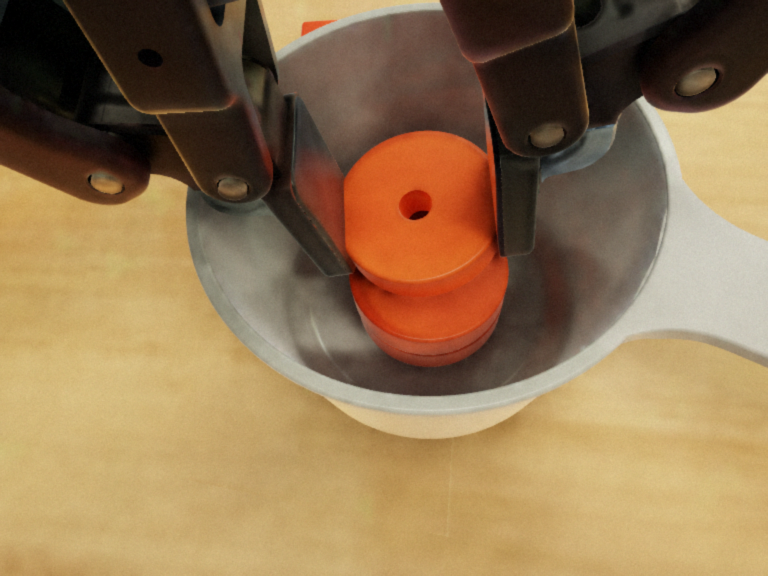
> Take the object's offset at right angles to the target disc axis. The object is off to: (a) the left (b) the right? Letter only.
a
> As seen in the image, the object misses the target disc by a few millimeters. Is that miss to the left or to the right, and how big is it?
To the left, 0.8 mm
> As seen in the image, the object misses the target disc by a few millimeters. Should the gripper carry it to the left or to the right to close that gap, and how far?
To the right, 0.8 mm
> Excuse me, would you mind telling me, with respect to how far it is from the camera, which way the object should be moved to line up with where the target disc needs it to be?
Nearer the camera
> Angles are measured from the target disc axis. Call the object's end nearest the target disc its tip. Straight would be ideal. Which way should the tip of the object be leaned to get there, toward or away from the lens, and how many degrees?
Toward the lens, 5°
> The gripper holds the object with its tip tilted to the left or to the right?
The tip is tilted to the right.
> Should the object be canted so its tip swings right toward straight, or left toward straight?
Left
